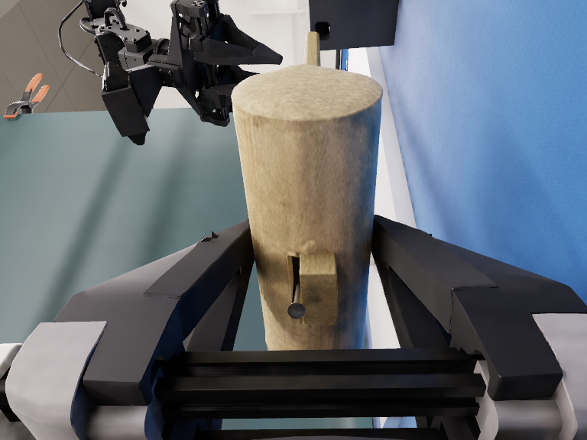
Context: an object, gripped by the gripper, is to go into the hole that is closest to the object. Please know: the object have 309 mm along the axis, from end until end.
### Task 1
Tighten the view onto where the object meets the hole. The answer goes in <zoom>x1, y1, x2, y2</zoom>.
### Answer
<zoom>260, 0, 390, 130</zoom>
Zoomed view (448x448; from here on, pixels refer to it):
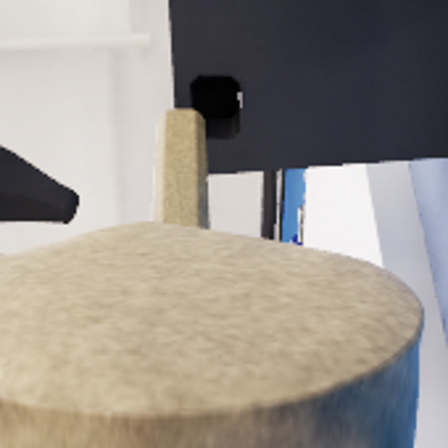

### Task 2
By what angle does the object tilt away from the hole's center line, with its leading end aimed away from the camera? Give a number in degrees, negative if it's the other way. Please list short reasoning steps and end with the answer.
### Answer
Leading end at [182, 142]
50 mm back along its center line: [182, 200]
If it were straight, that would be at [185, 257]
The difference has a component of 52.0 px nearer to the camera
At about 3.83 px/mm, that's 52.0 / 3.83 = 13.6 mm
Its back end leans asin(13.6 / 50) = 16° that way, so its leading end points further from the camera
Answer: +16

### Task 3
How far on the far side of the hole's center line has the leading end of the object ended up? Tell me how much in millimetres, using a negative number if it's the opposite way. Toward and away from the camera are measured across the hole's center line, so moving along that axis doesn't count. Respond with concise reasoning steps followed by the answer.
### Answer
Leading end at [182, 142], hole at [215, 107]
Gap along the axis ≈ 25.8 mm
Pushed straight in, it lands at [180, 90]
Its miss has a component of 19.4 px nearer to the camera
Scale that way ≈ 3.58 px/mm
Offset = 19.4 / 3.58 = 5.4 mm
Answer: -5.4

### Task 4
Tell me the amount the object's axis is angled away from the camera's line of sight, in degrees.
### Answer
14°

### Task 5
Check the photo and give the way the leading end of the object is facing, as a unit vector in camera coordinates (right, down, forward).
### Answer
[0.03, -0.60, 0.80]

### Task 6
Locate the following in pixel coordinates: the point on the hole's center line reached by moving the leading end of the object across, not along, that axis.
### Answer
[218, 159]
